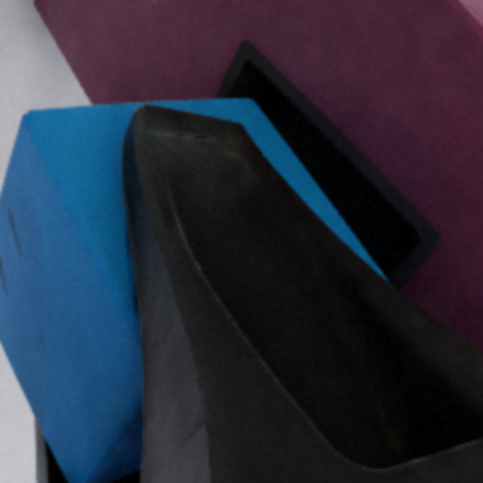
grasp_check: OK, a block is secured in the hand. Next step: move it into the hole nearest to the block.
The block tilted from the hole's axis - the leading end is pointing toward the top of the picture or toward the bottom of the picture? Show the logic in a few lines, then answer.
Leading end at [259, 263]
50 mm back along its center line: [43, 321]
If it were straight, that would be at [52, 340]
The difference has a component of 21.1 px toward the top of the picture
At about 6.04 px/mm, that's 21.1 / 6.04 = 3.5 mm
Its back end leans asin(3.5 / 50) = 4° that way, so its leading end points toward the bottom of the picture
Answer: down

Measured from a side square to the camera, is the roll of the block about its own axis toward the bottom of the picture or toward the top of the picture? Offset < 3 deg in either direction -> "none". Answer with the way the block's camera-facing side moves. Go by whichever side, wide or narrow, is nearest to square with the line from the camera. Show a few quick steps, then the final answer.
Across its leading end, its midline runs from [202, 177] to [323, 359]
Square to the camera, that would run from [230, 151] to [289, 374]
So it's rolled about 27° toward the top of the picture
Answer: up

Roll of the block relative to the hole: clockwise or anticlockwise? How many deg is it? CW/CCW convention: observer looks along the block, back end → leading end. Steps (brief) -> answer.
Across its leading end, its midline runs from [202, 177] to [323, 359]
Matched to the hole, that would run from [199, 182] to [327, 354]
So it's rolled about 4° clockwise
Answer: clockwise, 4 deg

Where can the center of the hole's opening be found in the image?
[269, 233]

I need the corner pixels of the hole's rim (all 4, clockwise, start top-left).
[246, 57], [423, 238], [290, 393], [162, 230]

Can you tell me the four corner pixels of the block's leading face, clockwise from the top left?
[253, 94], [397, 288], [266, 412], [163, 245]

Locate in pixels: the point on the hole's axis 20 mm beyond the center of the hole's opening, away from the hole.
[198, 256]

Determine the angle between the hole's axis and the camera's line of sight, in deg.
45 deg

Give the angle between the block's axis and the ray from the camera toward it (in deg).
48 deg

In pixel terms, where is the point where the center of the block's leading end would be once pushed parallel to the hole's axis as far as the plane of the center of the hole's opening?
[270, 259]
